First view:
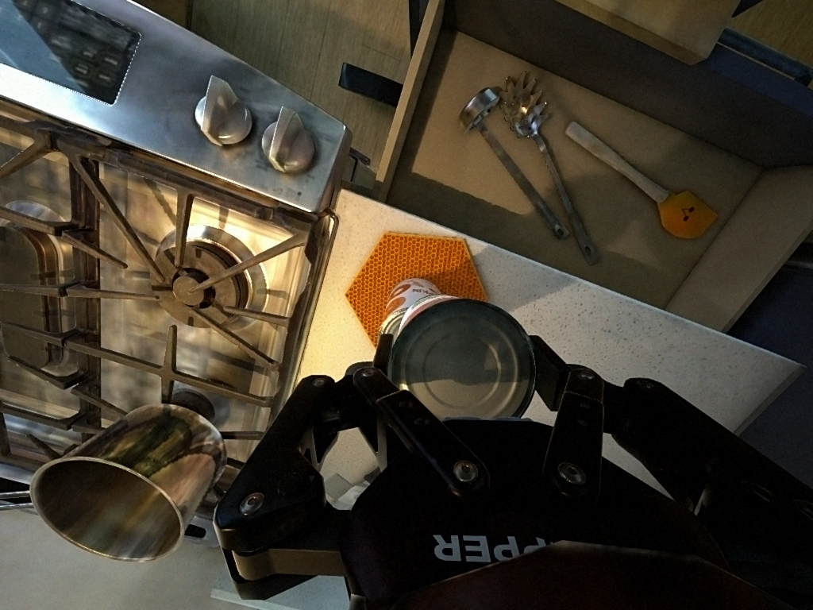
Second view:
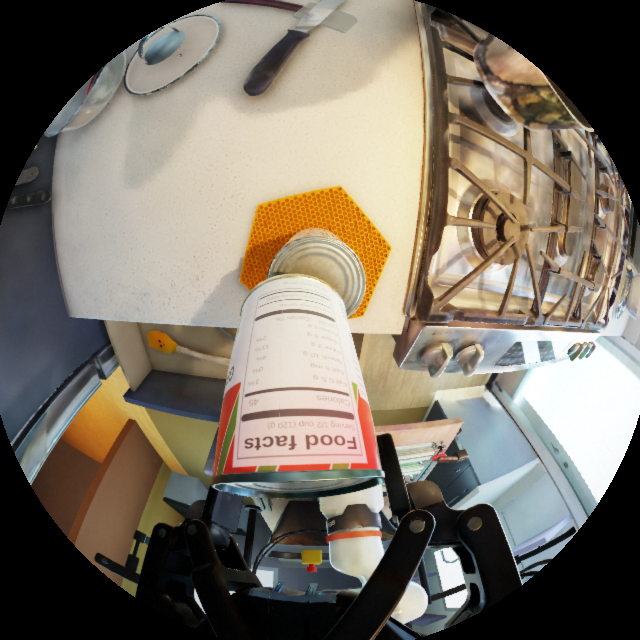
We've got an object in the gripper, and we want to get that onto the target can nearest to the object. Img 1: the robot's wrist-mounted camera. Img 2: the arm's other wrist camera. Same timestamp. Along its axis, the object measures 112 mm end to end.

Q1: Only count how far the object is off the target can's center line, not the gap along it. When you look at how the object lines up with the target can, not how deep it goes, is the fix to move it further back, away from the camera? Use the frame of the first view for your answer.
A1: Yes
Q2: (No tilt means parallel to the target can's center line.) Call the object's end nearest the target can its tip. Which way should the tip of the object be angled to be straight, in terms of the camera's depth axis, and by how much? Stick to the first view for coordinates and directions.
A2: Toward the camera, 16°
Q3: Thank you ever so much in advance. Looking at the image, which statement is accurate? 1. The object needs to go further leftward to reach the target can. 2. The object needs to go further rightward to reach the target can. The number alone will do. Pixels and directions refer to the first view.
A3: 1
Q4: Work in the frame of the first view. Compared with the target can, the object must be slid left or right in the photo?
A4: Left
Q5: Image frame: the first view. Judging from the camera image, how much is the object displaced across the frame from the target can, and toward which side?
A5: 23 mm toward the right
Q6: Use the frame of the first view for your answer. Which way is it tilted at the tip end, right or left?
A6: left
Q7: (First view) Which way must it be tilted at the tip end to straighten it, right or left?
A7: right
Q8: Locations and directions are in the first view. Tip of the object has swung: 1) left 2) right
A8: 1
